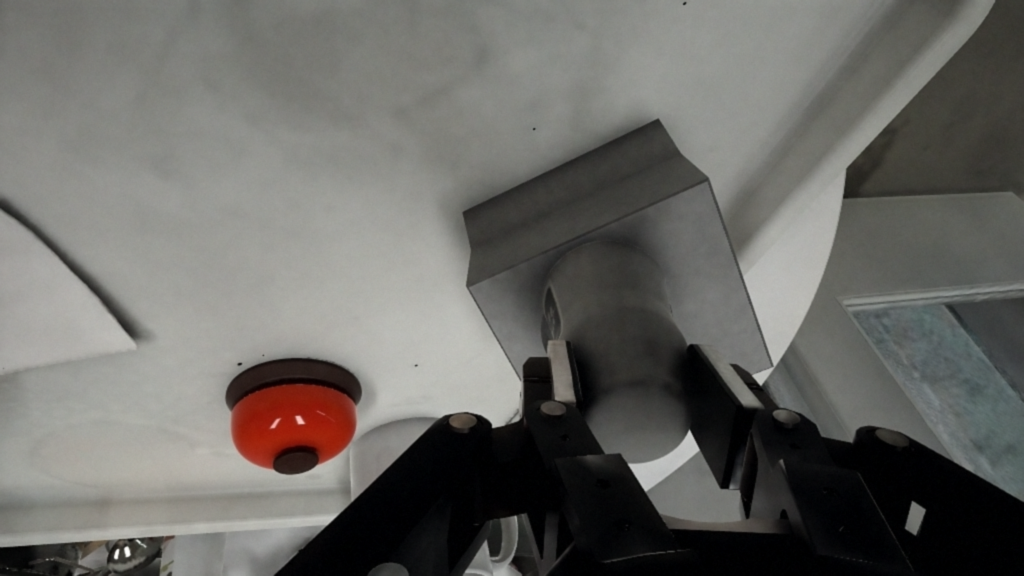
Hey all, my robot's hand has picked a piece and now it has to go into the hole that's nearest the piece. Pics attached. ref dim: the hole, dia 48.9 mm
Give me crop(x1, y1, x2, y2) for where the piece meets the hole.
crop(450, 190, 790, 530)
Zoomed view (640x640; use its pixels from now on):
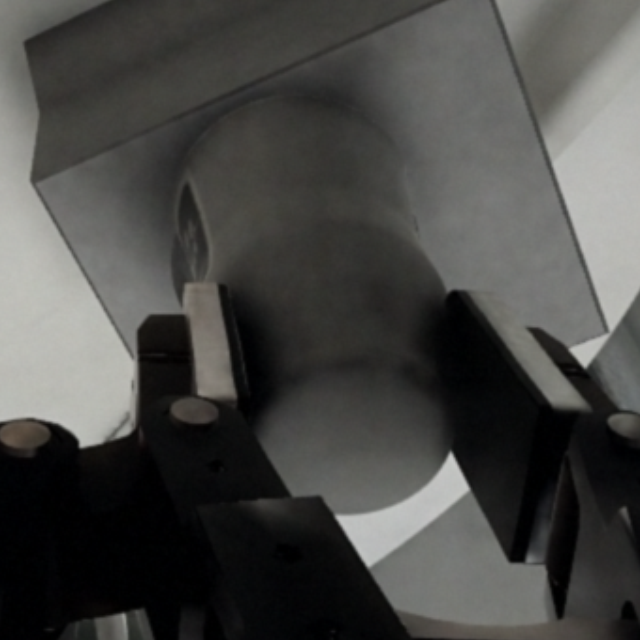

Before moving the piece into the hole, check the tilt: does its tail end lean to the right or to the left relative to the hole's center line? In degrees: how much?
2° left

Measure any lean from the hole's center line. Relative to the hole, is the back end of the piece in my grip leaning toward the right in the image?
No

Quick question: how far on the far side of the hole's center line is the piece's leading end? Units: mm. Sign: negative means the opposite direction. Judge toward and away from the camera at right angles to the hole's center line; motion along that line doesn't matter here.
-13.3

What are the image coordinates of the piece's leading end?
[290, 202]

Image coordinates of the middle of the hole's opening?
[295, 261]

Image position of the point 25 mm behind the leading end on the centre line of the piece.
[308, 271]

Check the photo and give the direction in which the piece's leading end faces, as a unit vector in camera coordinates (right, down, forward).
[0.02, -0.45, 0.89]

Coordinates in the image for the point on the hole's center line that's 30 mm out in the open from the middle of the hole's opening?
[321, 347]

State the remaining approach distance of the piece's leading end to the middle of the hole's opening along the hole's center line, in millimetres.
1.0 mm

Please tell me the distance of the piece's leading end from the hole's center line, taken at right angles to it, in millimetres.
13.5
